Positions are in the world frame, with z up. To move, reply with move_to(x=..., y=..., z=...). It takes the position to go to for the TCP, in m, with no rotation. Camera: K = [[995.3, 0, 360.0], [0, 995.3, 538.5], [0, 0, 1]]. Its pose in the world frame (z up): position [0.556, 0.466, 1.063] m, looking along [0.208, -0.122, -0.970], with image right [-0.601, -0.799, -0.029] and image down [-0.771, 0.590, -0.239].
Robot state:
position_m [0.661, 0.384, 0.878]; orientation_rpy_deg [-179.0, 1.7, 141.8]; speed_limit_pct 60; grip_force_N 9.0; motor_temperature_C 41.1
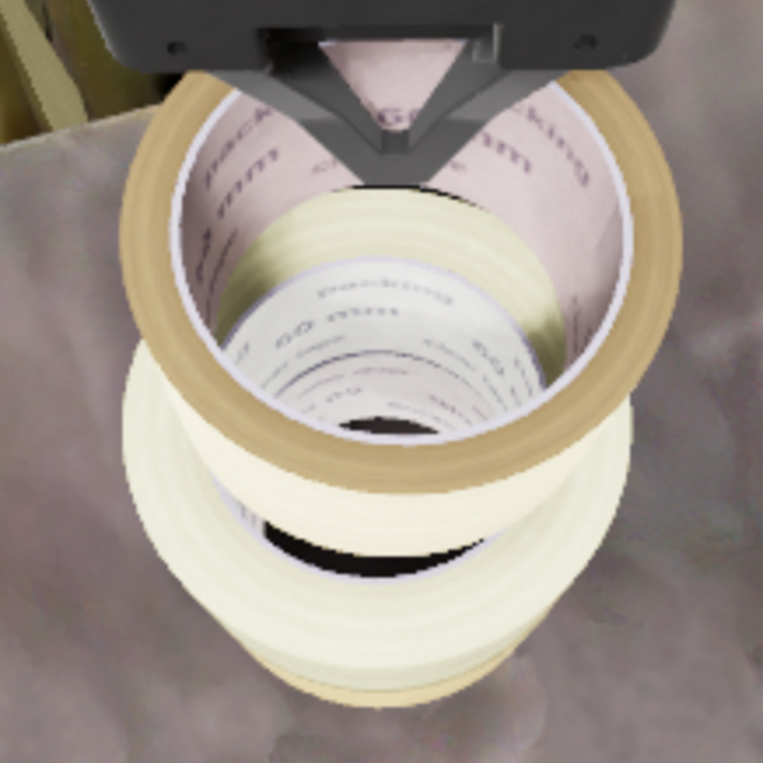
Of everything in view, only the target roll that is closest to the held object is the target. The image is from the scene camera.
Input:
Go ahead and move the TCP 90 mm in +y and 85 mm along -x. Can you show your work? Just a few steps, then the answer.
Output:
Now at [0.661, 0.384, 0.878]
Move by [-0.085, 0.090, 0.000]
x: 0.661 - 0.085 = 0.576
y: 0.384 + 0.090 = 0.474
z: 0.878 + 0.000 = 0.878
Answer: move_to(x=0.576, y=0.474, z=0.878)

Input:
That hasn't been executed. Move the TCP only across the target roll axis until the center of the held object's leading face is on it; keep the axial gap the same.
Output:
move_to(x=0.652, y=0.395, z=0.878)
